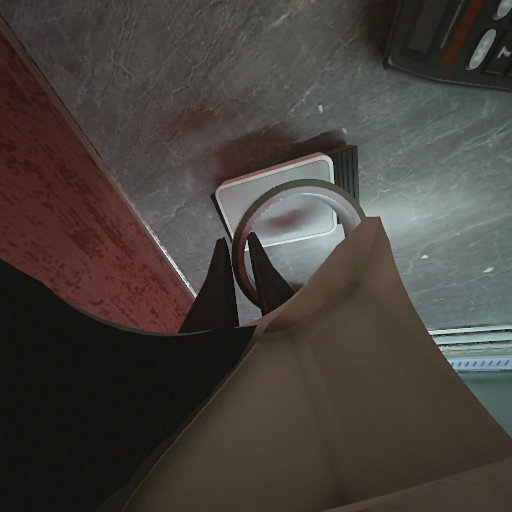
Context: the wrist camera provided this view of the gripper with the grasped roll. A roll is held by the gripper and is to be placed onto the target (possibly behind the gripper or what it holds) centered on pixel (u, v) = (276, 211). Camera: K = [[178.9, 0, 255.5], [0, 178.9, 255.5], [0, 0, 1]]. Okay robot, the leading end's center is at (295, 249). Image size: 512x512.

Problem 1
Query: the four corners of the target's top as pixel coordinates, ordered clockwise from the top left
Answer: (211, 188), (333, 150), (338, 233), (237, 252)

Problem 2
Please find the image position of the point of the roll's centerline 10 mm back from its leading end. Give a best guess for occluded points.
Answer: (300, 253)

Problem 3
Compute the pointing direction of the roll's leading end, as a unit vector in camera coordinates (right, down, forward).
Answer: [-0.12, -0.28, 0.95]

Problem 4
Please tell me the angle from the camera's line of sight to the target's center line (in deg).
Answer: 19.5°

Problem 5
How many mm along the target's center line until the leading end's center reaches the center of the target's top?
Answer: Unclear from this far: probably 35 to 53 mm. A closer look would settle it.

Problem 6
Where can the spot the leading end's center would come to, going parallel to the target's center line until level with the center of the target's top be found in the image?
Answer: (292, 223)

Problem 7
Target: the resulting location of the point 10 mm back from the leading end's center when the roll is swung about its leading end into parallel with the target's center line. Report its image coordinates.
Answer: (296, 257)

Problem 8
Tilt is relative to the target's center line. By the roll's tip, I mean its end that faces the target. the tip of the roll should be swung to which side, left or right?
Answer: right

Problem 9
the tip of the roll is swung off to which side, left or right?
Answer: left

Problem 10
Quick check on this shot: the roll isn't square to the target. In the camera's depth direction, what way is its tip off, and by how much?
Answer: Away from the camera, 16.1°

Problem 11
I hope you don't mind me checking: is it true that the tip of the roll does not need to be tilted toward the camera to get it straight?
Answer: No

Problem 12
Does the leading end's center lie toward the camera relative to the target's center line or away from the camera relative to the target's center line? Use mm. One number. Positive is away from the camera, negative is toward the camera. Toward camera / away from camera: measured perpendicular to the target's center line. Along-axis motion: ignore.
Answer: 13

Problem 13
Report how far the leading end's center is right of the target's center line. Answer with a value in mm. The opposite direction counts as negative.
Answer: 14

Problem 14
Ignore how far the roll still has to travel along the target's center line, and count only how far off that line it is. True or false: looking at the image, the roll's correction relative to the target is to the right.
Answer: False

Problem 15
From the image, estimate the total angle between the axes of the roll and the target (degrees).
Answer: 22.3°
